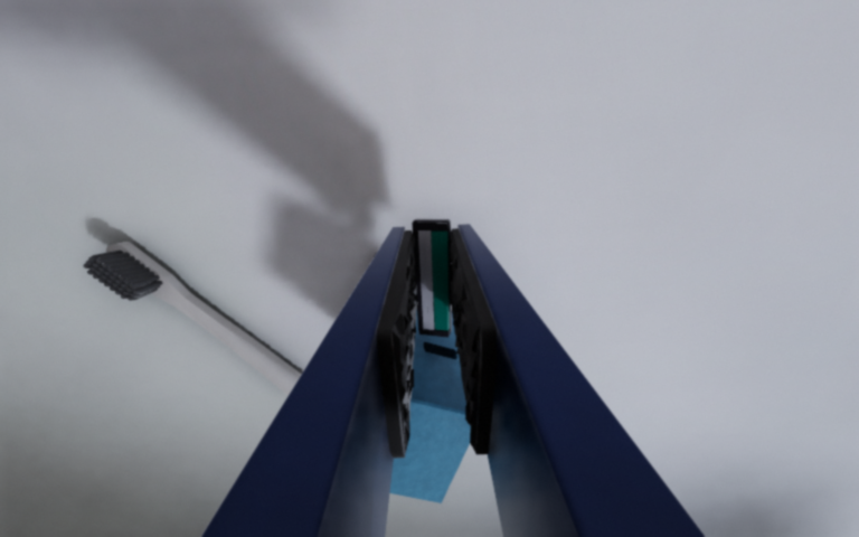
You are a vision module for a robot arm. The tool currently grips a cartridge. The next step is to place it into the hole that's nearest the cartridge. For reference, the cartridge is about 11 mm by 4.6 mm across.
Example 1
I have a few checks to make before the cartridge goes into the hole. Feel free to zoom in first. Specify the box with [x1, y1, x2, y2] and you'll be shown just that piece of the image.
[390, 220, 570, 400]
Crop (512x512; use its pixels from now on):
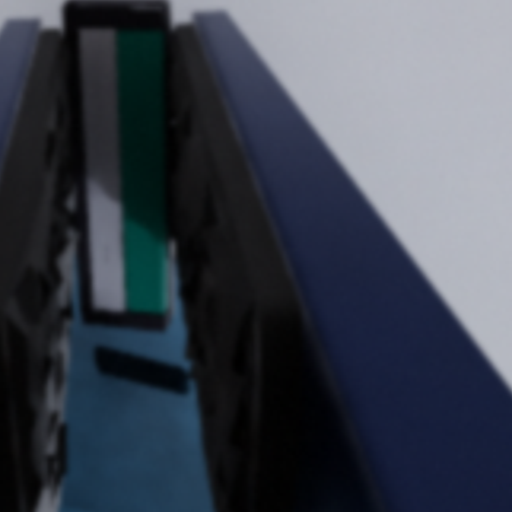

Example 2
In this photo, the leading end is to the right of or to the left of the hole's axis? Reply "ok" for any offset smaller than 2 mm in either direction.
left
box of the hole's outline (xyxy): [93, 345, 189, 396]

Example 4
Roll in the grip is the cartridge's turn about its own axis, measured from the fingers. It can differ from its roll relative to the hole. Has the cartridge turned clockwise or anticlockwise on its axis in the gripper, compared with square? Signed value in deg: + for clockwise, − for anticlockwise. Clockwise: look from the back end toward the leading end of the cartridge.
14

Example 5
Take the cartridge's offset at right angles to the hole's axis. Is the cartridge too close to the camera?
Yes.

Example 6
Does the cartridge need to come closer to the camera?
No.

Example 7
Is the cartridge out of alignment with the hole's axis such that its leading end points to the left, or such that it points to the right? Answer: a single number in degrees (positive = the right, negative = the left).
19

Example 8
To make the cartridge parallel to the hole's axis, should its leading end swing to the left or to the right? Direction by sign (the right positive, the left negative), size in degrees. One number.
-19
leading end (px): (126,319)

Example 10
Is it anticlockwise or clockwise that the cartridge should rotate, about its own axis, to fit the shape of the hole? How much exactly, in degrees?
anticlockwise, 15°

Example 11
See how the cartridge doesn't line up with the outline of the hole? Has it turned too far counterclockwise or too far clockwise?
clockwise

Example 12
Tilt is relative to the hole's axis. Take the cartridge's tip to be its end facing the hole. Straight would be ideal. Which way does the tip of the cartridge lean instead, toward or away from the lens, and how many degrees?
Away from the lens, 9°

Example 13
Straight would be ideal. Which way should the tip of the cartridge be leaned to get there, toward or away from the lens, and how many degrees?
Toward the lens, 9°
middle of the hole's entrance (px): (141,370)
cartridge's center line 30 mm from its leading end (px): (117,78)

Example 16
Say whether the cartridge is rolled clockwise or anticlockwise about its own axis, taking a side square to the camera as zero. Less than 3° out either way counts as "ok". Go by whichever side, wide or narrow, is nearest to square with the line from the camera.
clockwise

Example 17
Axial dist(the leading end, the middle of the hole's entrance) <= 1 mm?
no
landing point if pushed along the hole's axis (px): (109,364)
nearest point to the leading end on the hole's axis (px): (159,325)
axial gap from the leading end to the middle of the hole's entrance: 6.5 mm
